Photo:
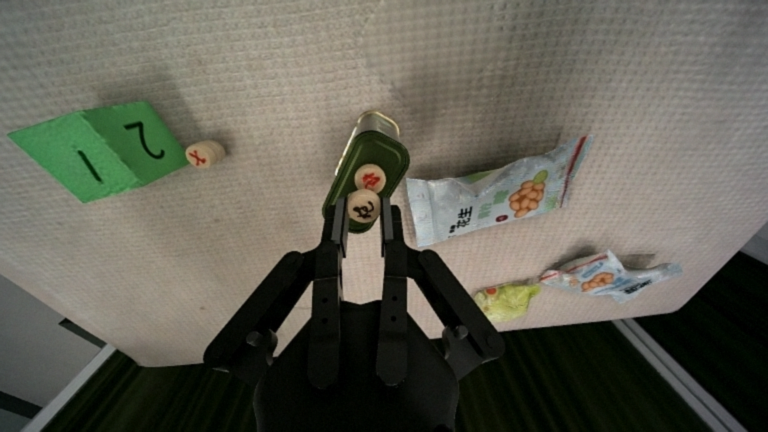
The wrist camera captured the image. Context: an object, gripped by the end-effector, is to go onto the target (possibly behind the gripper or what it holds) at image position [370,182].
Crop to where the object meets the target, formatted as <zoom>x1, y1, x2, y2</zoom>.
<zoom>310, 130, 410, 230</zoom>
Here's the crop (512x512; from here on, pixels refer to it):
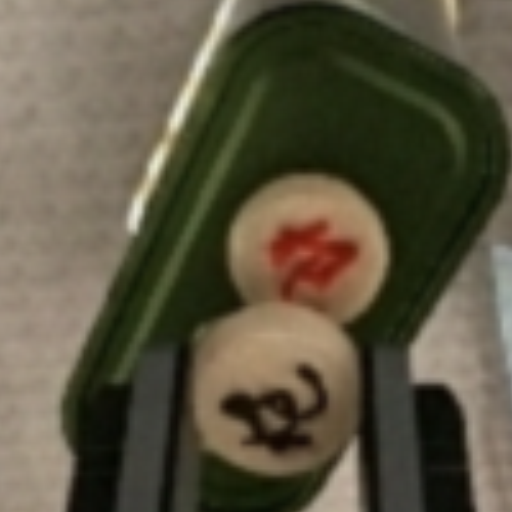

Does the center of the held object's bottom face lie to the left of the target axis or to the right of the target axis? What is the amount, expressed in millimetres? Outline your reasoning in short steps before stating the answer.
Leading end at [278, 372], target at [307, 267]
Gap along the axis ≈ 17.7 mm
Pushed straight on, it lands at [282, 315]
Its miss has a component of 22.7 px left
Scale that way ≈ 6.45 px/mm
Offset = 22.7 / 6.45 = 3.5 mm
Answer: Left, 3.5 mm

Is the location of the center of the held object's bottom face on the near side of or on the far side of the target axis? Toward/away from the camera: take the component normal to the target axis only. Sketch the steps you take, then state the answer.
Leading end at [278, 372], target at [307, 267]
Gap along the axis ≈ 17.7 mm
Pushed straight on, it lands at [282, 315]
Its miss has a component of 49.3 px to the far side
Scale that way ≈ 5.8 px/mm
Offset = 49.3 / 5.8 = 8.5 mm
Answer: Far side
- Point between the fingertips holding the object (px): [275, 423]
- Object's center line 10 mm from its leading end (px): [276, 408]
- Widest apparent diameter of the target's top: 153 px
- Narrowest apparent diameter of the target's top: 138 px
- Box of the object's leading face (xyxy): [197, 298, 360, 439]
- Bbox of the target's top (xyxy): [231, 196, 382, 334]
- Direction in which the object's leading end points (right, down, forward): [-0.04, -0.55, 0.83]
